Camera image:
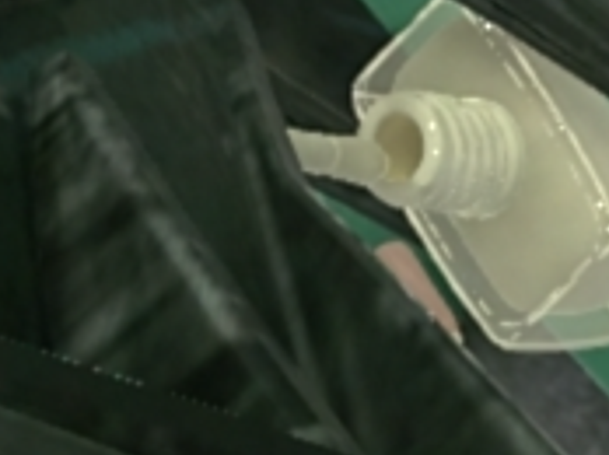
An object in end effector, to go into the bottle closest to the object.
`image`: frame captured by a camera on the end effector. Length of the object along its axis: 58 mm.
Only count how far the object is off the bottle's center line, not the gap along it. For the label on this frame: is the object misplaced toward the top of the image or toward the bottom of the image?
Bottom
